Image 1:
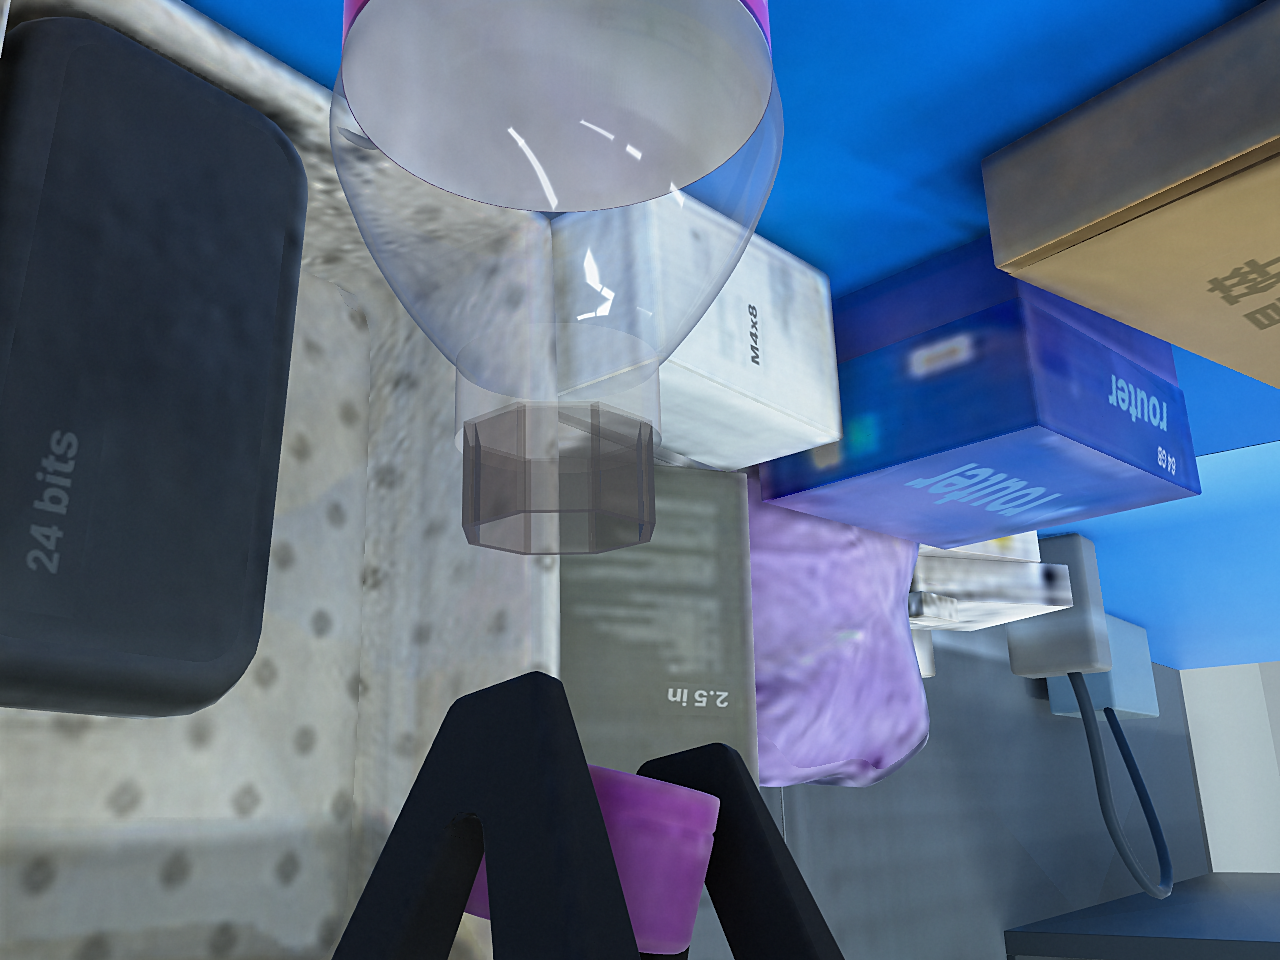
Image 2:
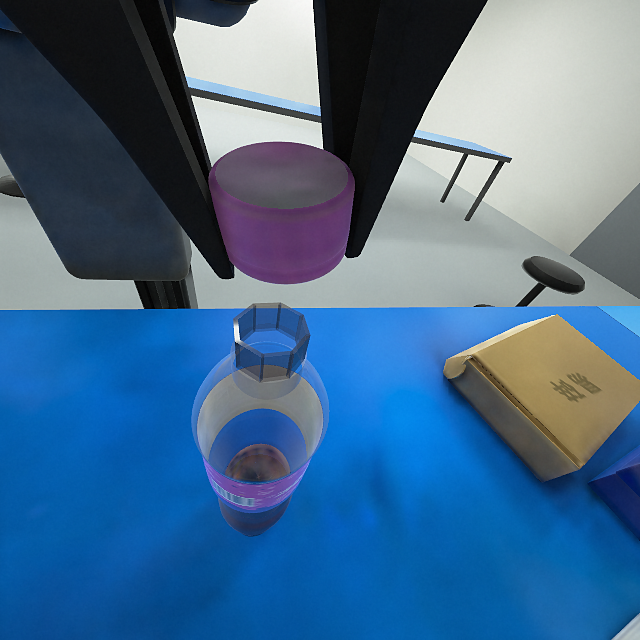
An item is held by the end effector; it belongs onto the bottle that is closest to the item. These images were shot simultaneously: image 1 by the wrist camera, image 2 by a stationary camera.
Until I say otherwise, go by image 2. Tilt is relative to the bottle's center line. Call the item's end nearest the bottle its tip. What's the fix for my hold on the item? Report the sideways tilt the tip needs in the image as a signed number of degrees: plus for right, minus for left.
-8°
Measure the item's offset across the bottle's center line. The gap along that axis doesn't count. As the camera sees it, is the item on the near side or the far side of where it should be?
the far side
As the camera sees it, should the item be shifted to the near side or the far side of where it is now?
the near side
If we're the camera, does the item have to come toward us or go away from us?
toward us
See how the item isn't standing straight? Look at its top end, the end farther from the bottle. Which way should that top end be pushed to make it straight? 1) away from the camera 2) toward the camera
1
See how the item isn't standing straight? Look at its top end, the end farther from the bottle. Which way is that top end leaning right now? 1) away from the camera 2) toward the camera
2
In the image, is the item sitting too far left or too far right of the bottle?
Right
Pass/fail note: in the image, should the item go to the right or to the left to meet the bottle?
To the left
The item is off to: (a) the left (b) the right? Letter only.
b
